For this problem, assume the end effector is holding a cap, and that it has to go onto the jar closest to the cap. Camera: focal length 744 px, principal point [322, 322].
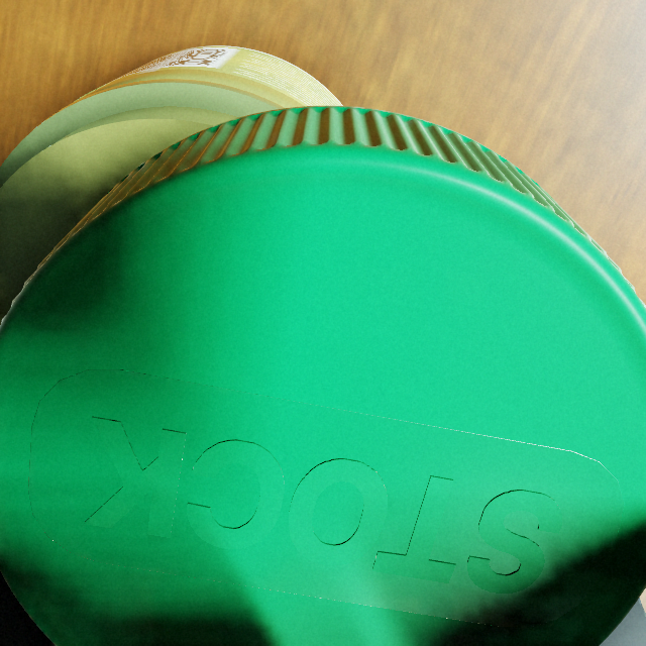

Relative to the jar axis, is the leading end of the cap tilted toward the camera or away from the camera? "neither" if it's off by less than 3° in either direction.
neither

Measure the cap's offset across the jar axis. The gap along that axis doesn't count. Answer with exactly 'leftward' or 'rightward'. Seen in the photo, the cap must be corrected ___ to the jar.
leftward

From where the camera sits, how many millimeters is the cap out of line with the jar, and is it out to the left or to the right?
21 mm, to the right

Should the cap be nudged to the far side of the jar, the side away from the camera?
Yes

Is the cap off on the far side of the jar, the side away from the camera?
No

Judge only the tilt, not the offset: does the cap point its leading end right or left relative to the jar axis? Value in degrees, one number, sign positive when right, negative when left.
0.7
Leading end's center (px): [326, 403]
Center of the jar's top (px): [175, 332]
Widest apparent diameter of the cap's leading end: 583 px
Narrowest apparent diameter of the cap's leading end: 514 px
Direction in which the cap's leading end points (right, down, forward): [0.00, -0.39, 0.92]
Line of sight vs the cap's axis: 29.4°
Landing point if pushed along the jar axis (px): [325, 327]
